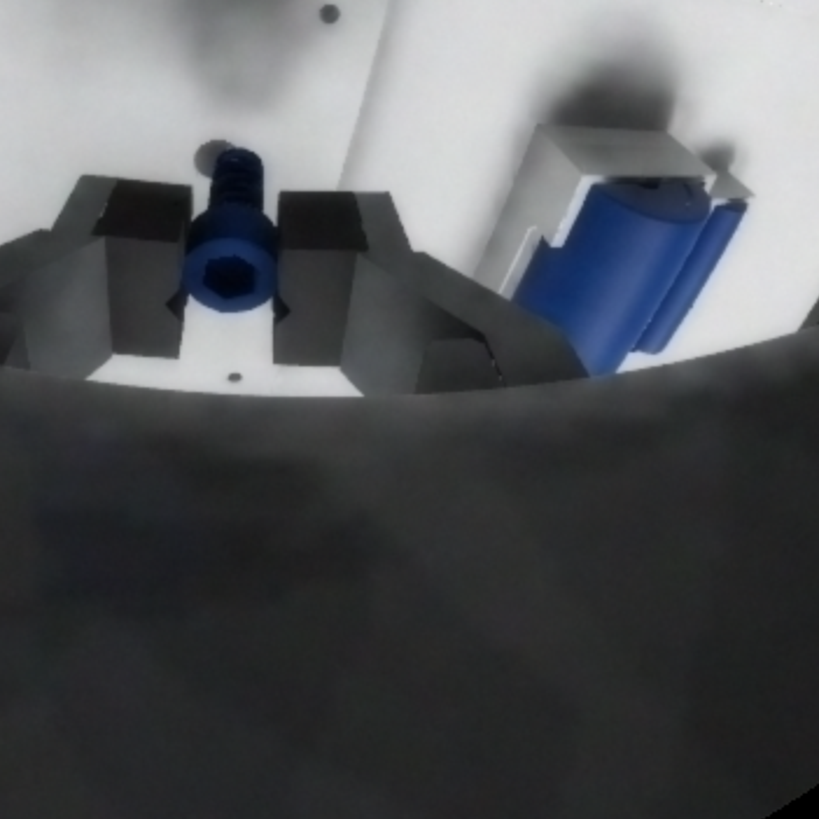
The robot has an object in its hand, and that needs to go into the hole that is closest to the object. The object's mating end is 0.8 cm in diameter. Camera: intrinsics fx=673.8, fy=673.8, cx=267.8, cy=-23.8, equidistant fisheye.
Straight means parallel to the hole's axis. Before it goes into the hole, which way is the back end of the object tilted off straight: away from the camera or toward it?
The back end is tilted 4° toward the camera.
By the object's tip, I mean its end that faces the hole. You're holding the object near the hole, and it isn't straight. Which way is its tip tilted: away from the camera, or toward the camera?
away
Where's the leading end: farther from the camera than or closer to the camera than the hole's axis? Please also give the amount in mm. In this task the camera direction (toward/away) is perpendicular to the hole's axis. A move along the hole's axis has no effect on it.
closer, 4.6 mm
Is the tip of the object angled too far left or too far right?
Too far right
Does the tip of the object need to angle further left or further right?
Further left
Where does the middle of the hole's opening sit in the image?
[217, 160]
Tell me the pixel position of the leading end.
[238, 167]
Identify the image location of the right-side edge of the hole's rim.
[240, 157]
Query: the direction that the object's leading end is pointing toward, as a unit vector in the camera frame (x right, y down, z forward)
[0.00, -0.23, 0.97]
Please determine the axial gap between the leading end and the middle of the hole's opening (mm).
10.1 mm
